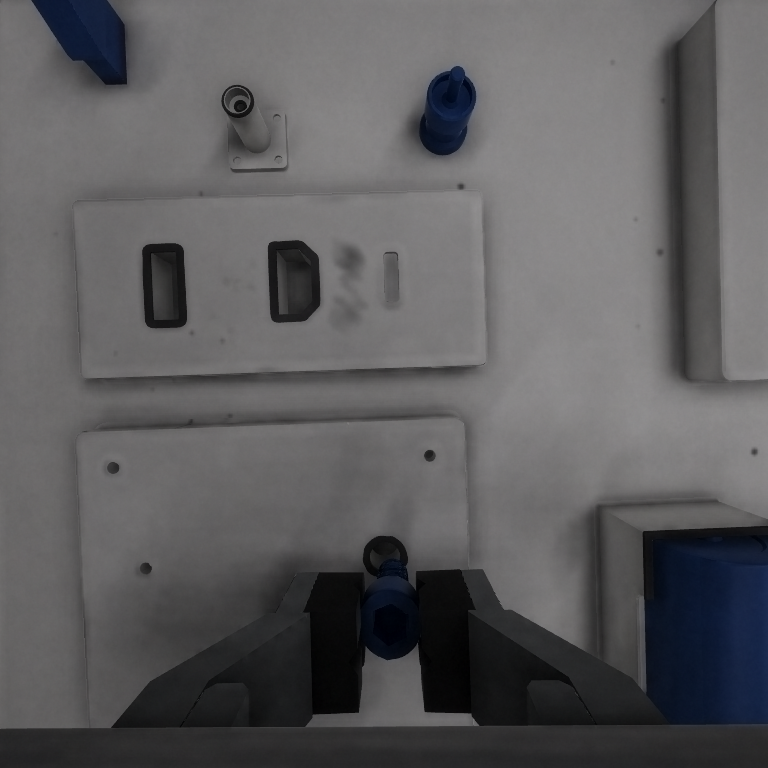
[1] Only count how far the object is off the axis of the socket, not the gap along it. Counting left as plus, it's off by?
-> -1.9 mm
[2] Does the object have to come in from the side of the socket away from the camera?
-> Yes
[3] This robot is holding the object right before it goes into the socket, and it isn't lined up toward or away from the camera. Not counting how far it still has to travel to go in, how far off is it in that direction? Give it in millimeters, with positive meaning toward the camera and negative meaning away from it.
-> -2.0 mm
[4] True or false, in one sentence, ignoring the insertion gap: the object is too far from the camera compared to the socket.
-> True, it is too far from the camera.
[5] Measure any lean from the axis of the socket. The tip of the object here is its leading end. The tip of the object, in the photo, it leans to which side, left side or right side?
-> right
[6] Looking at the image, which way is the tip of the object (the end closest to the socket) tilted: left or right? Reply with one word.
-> right
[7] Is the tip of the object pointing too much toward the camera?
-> No
